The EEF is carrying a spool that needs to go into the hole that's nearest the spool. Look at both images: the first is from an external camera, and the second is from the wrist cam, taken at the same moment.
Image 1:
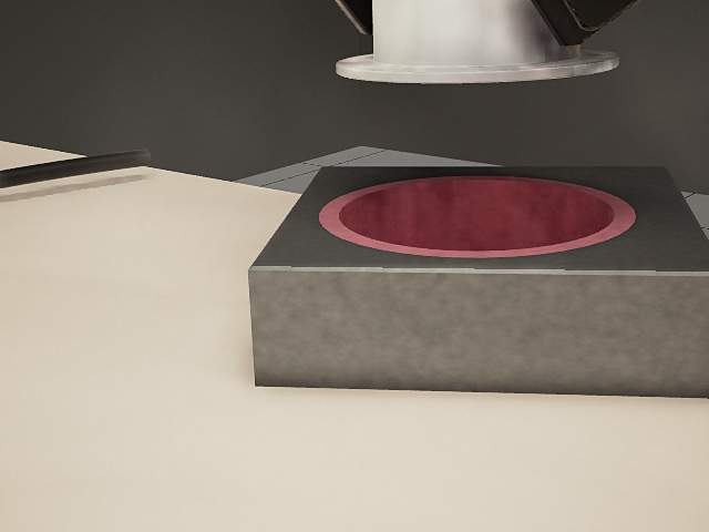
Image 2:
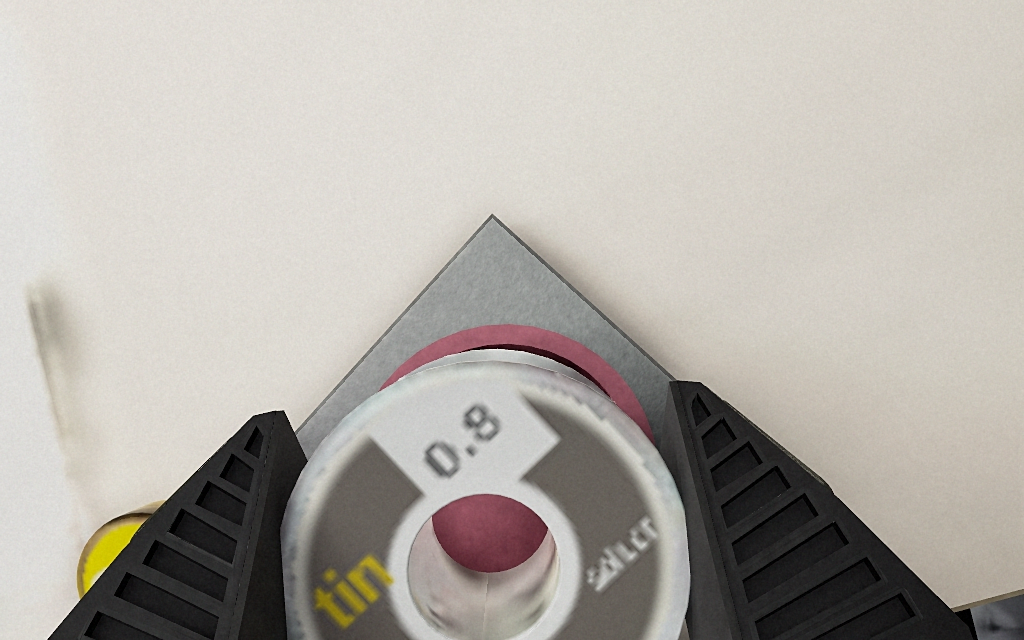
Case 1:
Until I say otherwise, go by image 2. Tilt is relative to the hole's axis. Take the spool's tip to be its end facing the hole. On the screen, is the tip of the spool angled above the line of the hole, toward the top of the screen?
Yes

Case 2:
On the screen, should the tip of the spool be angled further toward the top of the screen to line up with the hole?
No

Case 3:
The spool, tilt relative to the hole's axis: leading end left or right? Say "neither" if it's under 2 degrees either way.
left

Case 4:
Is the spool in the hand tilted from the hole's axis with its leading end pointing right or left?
left

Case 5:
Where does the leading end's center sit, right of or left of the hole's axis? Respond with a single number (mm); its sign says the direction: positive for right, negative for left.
0

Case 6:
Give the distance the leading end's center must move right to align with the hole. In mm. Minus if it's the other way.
0
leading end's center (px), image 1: (475, 71)
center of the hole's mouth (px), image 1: (474, 211)
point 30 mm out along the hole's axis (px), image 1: (475, 71)
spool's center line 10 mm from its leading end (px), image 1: (475, 21)
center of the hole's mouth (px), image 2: (502, 479)
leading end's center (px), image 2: (491, 511)
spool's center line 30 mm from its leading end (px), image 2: (488, 569)
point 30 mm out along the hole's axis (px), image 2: (492, 512)
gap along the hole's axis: 30 mm
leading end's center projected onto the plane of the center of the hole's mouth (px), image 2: (501, 479)
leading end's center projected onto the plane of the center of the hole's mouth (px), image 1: (475, 211)
